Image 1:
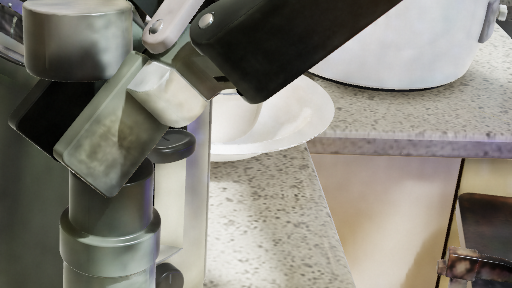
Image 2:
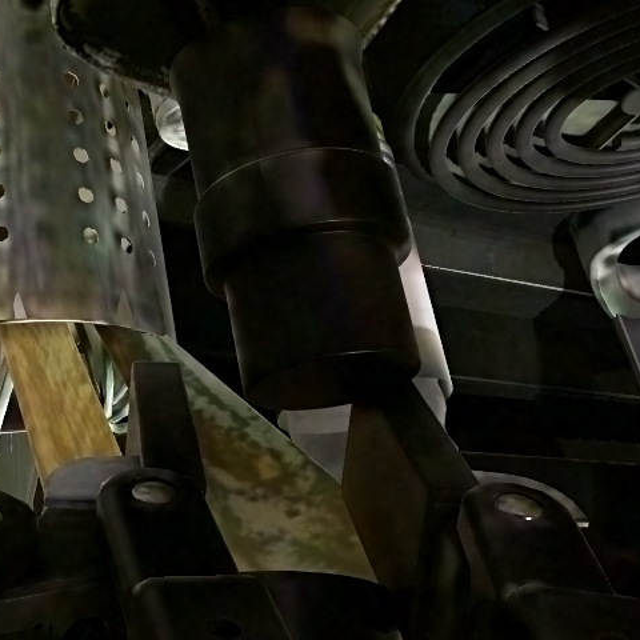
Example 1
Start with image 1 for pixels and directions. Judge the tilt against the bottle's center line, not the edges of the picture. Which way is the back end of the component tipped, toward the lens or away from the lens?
Away from the lens
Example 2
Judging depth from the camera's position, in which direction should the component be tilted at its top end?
Toward the camera's position
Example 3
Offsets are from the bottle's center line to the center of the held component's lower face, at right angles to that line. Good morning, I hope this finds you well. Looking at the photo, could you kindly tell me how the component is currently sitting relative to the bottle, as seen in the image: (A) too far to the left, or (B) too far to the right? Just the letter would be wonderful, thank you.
A
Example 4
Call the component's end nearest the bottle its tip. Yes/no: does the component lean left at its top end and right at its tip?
yes
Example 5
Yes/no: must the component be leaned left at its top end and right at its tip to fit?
no
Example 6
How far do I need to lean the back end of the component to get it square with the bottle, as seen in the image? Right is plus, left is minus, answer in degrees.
2°
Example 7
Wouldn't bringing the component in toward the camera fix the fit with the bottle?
Yes
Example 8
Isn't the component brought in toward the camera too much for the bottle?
No
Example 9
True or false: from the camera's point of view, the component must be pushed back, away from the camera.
False
